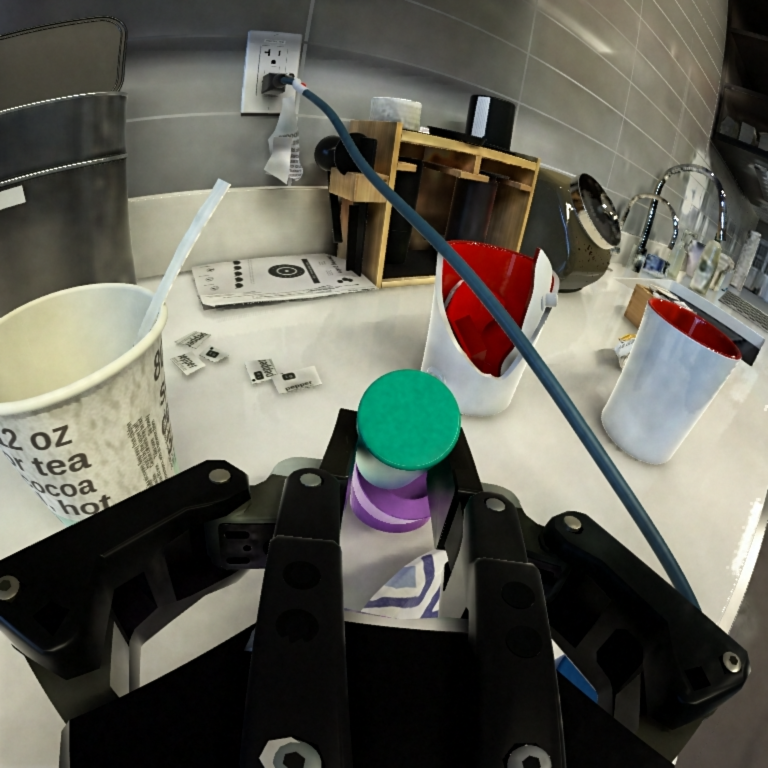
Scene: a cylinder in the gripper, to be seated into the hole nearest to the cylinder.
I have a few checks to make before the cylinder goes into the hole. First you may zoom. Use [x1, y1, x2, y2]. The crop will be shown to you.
[310, 320, 530, 540]
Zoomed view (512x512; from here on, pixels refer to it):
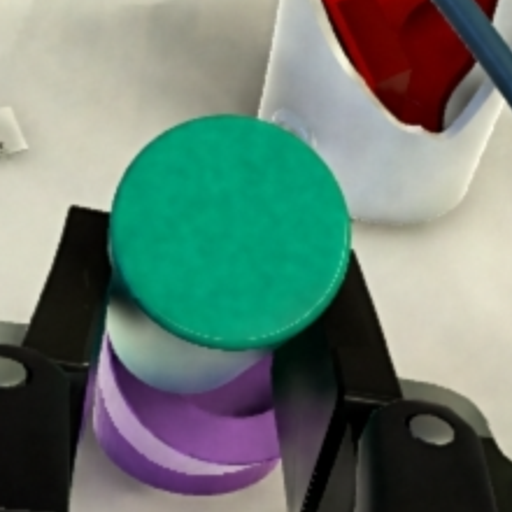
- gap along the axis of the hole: 3.6 mm
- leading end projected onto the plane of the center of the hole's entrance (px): x=182, y=320
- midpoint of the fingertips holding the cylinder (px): x=204, y=293
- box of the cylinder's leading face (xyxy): [106, 239, 262, 393]
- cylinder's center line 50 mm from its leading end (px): x=221, y=248
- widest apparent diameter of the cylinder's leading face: 158 px
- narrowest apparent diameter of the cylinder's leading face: 153 px
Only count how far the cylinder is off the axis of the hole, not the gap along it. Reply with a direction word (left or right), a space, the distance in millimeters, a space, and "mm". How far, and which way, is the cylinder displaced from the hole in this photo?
left 9.7 mm
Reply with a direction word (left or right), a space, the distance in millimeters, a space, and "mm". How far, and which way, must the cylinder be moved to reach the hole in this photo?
right 9.7 mm
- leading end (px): x=185, y=315
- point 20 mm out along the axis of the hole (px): x=258, y=313
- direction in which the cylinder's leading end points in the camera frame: [-0.08, 0.35, 0.94]
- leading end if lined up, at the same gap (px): x=239, y=333
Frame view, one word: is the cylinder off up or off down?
up
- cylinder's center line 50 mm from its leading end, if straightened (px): x=235, y=228
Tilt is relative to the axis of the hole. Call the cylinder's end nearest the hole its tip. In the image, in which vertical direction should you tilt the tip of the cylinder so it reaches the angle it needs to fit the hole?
Down
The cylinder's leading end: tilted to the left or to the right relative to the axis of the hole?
right
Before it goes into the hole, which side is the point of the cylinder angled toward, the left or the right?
It's angled toward the right.
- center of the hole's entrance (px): x=235, y=337
